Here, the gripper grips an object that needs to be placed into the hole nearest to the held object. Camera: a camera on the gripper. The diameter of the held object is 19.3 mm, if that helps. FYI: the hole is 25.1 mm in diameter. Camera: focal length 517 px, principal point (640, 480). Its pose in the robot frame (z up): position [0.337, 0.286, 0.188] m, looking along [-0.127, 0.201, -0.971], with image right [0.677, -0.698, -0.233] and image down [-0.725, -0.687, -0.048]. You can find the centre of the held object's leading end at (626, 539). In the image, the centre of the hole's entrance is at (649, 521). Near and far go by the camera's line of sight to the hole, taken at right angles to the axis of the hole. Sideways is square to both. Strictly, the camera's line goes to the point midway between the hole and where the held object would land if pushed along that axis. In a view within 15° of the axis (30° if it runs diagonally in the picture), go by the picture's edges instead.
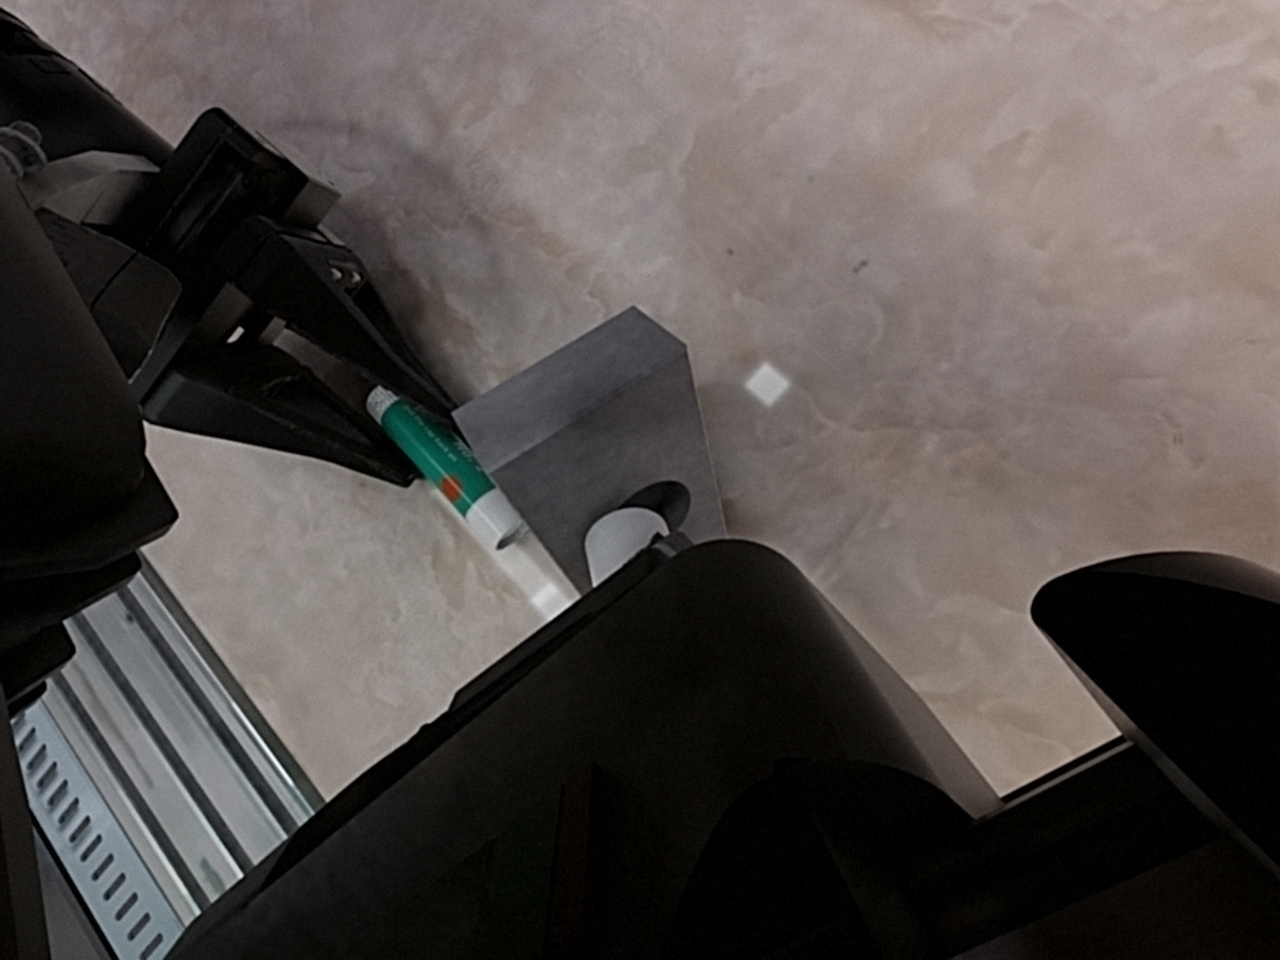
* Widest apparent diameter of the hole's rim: 102 px
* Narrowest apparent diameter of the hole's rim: 57 px
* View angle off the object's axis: 47°
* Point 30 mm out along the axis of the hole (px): (723, 611)
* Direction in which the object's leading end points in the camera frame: [-0.22, -0.62, 0.75]
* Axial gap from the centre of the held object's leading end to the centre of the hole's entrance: 4.6 mm
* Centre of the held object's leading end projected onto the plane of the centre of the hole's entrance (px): (617, 526)
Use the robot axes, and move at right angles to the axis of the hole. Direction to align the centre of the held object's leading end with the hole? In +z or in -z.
-z
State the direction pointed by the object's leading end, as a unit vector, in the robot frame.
[0.20, 0.73, -0.65]
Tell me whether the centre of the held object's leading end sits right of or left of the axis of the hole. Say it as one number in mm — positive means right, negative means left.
-6.9
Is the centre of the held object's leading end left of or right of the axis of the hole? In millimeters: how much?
Left, 6.9 mm
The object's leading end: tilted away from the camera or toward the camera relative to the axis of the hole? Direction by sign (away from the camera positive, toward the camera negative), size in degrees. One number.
11
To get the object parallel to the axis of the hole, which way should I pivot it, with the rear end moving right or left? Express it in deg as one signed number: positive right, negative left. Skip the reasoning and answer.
15
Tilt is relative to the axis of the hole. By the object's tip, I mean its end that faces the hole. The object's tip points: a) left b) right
b
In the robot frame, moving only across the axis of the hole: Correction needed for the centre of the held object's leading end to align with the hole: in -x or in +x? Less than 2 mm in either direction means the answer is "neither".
+x
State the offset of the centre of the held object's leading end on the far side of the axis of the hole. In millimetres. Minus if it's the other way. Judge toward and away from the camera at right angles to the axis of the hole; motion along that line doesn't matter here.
-6.6
